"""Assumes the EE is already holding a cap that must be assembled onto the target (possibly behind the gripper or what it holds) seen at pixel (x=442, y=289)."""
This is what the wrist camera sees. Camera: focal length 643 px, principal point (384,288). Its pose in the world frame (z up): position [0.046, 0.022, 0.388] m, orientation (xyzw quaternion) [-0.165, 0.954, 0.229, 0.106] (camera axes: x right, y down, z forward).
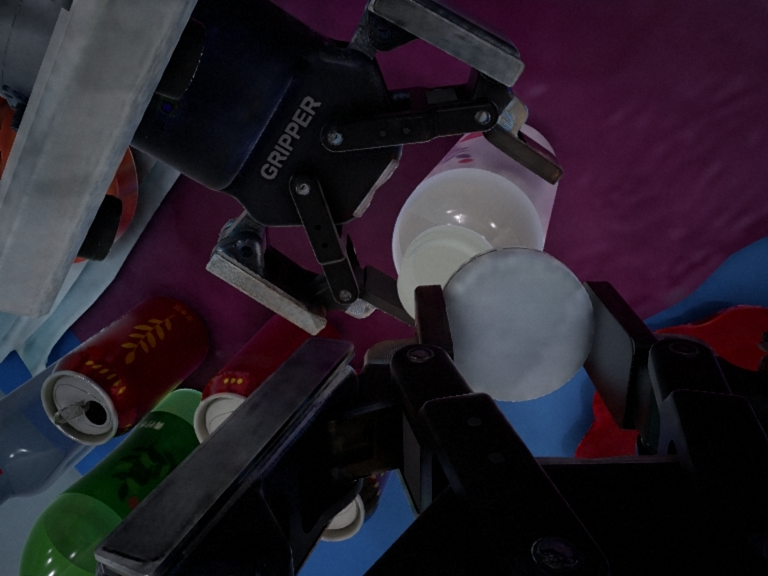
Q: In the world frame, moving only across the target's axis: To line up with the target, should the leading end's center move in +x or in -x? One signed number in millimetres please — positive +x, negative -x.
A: 22
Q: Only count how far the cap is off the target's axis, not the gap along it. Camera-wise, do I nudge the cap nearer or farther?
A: farther
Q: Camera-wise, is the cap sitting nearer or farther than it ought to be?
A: nearer
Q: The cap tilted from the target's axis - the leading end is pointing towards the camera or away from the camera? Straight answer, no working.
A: away
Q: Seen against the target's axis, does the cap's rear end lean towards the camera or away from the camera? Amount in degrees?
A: 11.0 deg towards
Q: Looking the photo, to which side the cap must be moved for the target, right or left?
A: Left
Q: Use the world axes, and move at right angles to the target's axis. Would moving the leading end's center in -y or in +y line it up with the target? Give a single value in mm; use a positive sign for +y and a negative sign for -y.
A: 31
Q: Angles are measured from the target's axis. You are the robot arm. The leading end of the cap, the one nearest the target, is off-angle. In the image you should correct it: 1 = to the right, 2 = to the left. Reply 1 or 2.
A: 1
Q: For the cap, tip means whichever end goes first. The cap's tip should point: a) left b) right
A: b
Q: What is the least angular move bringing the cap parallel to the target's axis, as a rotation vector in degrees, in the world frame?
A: [-11, 11, 0]
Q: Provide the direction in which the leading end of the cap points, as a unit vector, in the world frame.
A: [0.19, 0.19, -0.96]
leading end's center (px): (509,317)
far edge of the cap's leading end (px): (486,382)
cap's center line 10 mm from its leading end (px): (515,331)
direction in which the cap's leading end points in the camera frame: [0.04, -0.30, 0.95]
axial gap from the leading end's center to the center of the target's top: 62 mm
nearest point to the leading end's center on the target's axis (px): (400,375)
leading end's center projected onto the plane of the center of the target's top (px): (528,239)
